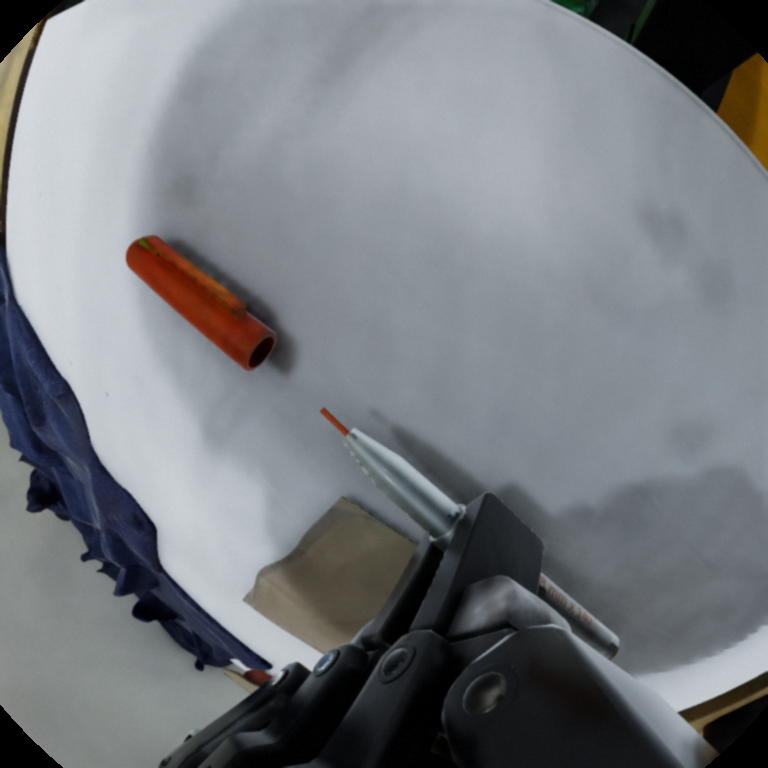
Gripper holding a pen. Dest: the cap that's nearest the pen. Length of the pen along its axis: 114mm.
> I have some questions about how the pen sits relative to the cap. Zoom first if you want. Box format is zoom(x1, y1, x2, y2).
zoom(150, 270, 440, 560)
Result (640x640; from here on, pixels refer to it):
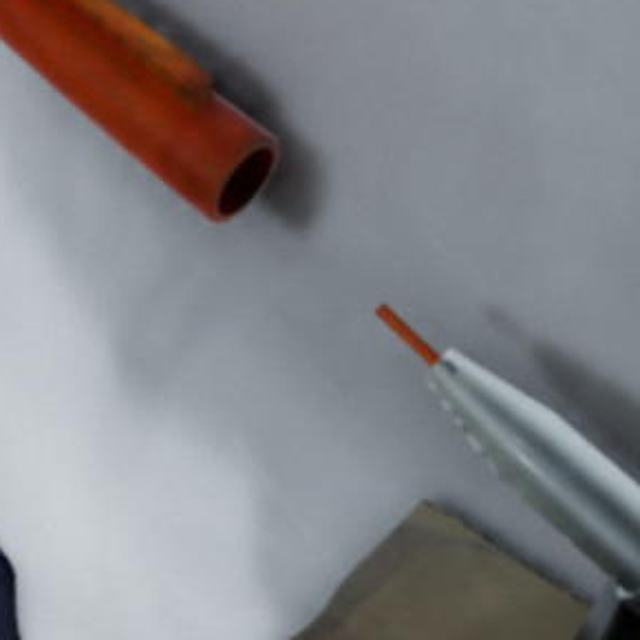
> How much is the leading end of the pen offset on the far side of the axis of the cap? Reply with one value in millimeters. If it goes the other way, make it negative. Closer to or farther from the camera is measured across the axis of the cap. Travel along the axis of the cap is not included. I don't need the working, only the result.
-7.2
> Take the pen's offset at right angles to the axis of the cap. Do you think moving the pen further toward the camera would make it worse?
Yes
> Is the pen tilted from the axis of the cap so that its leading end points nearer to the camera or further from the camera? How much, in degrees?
0 deg
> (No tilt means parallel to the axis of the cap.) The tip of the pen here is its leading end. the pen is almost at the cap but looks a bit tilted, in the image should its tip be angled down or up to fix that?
its tip should be angled down.
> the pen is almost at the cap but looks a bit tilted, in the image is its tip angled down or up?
its tip is angled up.
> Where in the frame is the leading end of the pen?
[379, 307]
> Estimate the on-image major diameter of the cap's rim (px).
82 px
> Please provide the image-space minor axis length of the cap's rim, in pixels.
31 px
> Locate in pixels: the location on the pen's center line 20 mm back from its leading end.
[525, 444]
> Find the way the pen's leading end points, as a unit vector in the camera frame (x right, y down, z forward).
[-0.73, -0.67, 0.07]
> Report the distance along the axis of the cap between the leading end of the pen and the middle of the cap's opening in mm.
22.7 mm
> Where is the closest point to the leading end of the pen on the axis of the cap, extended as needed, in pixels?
[399, 298]
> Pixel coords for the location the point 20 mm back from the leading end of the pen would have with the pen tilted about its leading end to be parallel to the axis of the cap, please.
[540, 424]
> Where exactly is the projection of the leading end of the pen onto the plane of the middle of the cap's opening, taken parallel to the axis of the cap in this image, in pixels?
[214, 181]
